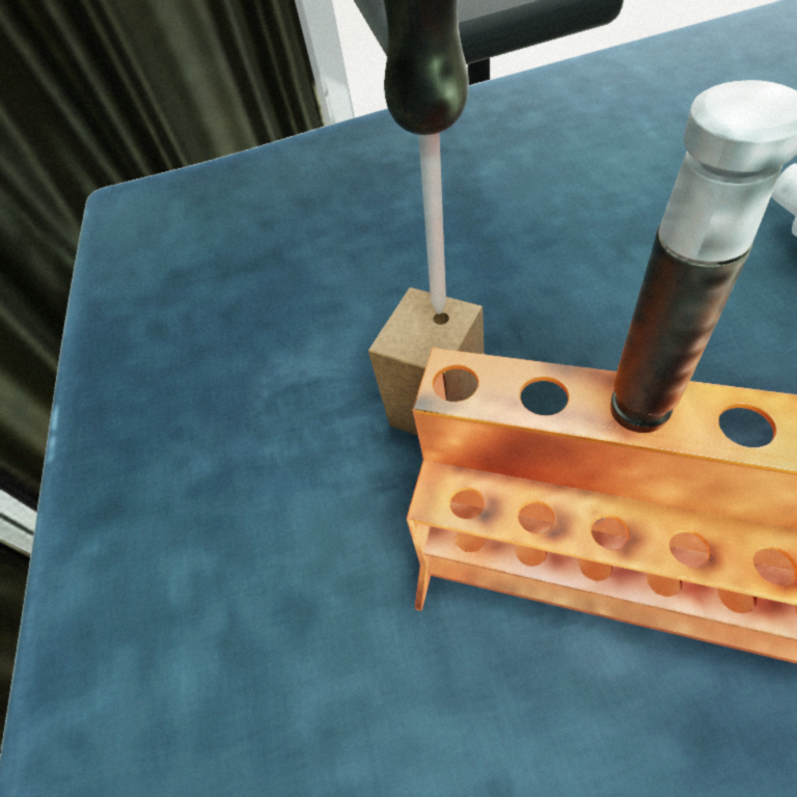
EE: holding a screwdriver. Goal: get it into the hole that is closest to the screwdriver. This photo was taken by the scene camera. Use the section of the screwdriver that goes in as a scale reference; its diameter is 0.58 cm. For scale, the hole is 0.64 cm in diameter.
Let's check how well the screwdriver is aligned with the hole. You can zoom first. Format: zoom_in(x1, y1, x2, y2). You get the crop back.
zoom_in(380, 240, 490, 350)
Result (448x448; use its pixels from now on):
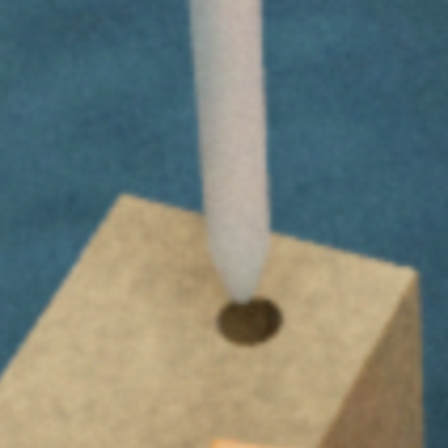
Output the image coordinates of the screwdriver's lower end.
(241, 291)
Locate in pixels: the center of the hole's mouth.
(249, 321)
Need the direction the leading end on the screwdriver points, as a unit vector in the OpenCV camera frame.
[0.10, 0.51, 0.85]
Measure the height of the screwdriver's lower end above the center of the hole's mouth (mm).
4
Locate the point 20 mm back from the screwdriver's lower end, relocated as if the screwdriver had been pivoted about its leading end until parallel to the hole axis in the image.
(222, 133)
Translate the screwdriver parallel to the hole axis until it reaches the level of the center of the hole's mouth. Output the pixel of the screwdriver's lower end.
(244, 321)
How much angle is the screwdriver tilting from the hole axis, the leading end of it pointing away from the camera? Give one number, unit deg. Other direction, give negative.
4
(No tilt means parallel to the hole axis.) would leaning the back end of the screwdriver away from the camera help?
yes
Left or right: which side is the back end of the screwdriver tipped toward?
Right
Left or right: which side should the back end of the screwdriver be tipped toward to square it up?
Left
